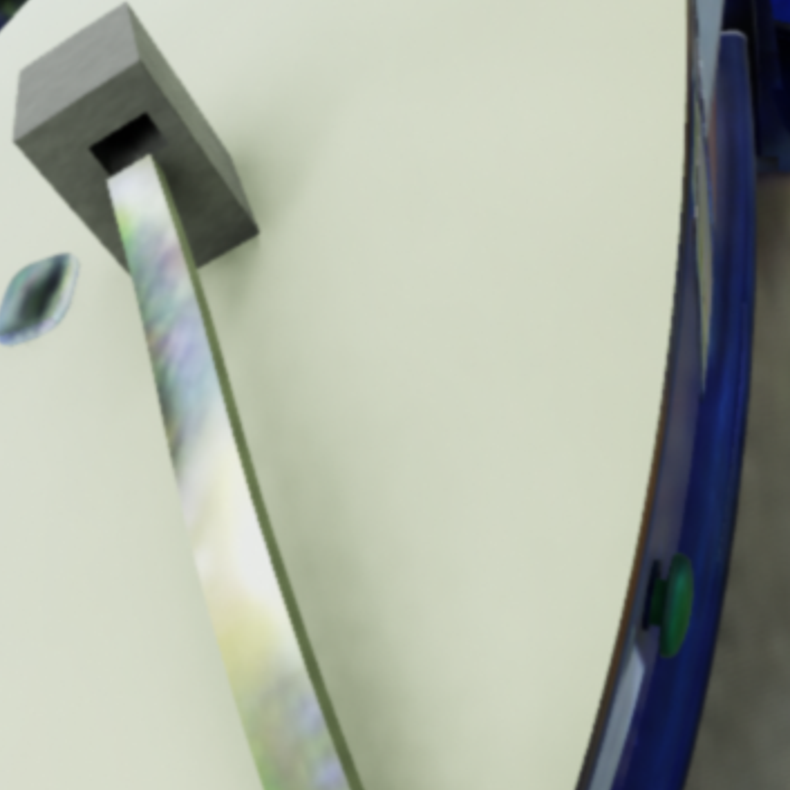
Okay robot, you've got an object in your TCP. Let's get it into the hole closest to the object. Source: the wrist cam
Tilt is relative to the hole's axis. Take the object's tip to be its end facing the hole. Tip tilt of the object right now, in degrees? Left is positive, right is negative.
+4°
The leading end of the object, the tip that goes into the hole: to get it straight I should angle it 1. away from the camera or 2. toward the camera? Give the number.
1
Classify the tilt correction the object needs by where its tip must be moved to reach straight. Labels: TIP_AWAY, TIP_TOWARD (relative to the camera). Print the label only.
TIP_AWAY
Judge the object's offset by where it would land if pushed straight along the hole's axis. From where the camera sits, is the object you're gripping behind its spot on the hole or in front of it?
Behind
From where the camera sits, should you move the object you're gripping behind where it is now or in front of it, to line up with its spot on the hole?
In front
